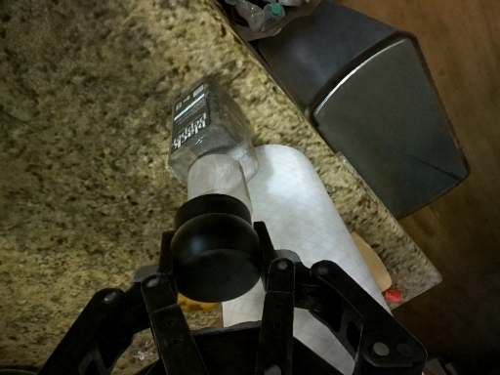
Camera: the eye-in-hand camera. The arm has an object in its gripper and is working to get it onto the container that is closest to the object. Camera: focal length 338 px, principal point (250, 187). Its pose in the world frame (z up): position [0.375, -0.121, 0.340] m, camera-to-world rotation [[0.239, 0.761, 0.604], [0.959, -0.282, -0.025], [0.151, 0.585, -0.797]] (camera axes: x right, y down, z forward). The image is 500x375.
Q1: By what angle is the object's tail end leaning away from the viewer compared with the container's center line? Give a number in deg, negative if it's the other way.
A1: 5
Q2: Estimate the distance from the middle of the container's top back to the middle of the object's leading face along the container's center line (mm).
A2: 9.3 mm
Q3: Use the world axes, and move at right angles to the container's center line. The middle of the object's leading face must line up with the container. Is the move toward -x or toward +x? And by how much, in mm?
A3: +x, 3.4 mm
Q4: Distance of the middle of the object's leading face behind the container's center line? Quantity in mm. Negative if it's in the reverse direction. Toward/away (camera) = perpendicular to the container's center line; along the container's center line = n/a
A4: -2.3
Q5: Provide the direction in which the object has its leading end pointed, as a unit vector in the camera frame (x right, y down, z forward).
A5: [-0.16, -0.65, 0.75]
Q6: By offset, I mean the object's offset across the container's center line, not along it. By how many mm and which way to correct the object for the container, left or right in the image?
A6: 5.7 mm right
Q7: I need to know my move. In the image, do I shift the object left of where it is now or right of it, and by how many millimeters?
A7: Right of it, 5.7 mm
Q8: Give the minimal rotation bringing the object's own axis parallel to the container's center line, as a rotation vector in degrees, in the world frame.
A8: [-1, -5, 0]
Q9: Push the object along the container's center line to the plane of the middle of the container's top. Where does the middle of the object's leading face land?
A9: (211, 212)
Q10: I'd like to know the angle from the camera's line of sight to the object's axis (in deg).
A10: 46°
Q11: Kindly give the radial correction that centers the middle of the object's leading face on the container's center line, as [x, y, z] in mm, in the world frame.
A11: [3.4, 5.1, 0.0]
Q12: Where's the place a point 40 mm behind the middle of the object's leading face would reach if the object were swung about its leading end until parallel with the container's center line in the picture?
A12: (217, 273)
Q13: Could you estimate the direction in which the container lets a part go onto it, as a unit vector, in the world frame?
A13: [0.00, 0.00, -1.00]
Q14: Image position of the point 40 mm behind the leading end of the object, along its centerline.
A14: (218, 276)
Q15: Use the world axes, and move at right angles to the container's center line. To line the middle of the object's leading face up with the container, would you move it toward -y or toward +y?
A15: +y
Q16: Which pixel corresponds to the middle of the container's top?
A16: (220, 214)
